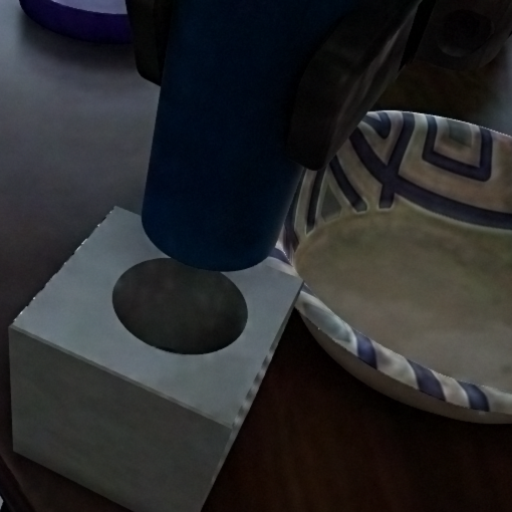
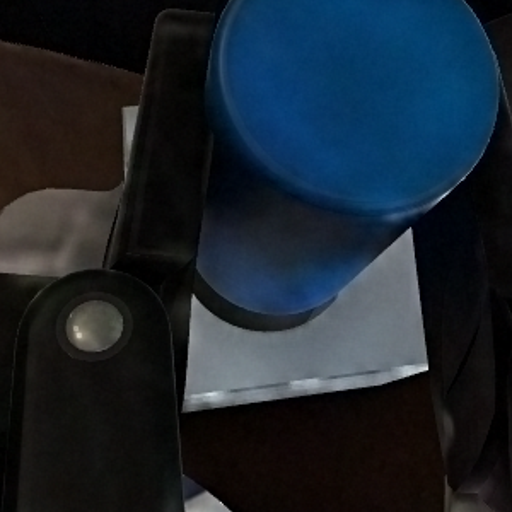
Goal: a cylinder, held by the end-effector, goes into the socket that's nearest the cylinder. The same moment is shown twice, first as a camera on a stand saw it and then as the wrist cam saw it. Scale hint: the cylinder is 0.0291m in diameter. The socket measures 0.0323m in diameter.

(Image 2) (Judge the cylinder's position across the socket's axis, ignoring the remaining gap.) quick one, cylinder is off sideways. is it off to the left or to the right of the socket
to the left
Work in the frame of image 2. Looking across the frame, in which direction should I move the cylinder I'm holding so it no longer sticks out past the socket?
To the right.
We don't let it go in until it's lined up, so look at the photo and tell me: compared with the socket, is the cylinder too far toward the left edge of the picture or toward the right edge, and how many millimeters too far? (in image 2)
Toward the left edge, 1.3 mm
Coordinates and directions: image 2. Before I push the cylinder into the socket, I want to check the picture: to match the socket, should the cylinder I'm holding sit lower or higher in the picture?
higher
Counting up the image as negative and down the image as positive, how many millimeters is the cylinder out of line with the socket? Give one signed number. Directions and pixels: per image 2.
+2.1 mm
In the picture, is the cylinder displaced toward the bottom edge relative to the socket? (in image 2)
Yes
